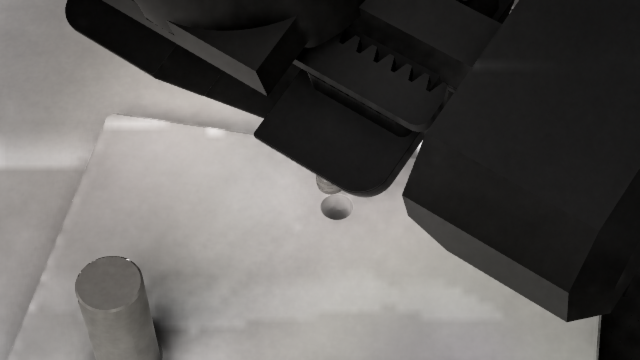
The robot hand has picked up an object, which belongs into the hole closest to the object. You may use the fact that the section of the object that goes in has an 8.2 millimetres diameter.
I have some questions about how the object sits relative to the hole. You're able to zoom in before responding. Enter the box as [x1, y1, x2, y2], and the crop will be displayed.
[270, 150, 370, 250]
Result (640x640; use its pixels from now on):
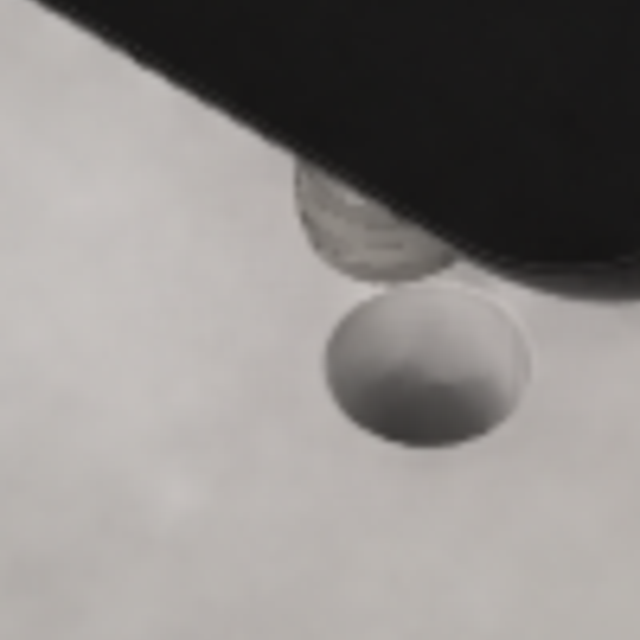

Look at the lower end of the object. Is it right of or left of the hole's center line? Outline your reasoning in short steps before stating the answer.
Lower end at [390, 209], hole at [428, 361]
Gap along the axis ≈ 12.6 mm
Pushed straight in, it lands at [391, 383]
Its miss has a component of 37.3 px left
Scale that way ≈ 22.53 px/mm
Offset = 37.3 / 22.53 = 1.7 mm
Answer: left

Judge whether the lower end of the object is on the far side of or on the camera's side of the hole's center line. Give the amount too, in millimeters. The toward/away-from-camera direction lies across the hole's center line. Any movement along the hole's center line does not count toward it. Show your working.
Lower end at [390, 209], hole at [428, 361]
Gap along the axis ≈ 12.6 mm
Pushed straight in, it lands at [391, 383]
Its miss has a component of 22.2 px towards the camera
Scale that way ≈ 18.07 px/mm
Offset = 22.2 / 18.07 = 1.2 mm
Answer: 1.2 mm to the camera's side
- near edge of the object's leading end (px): [390, 286]
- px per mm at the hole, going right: 22.5
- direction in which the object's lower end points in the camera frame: [0.01, 0.62, 0.78]
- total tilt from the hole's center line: 0 degrees
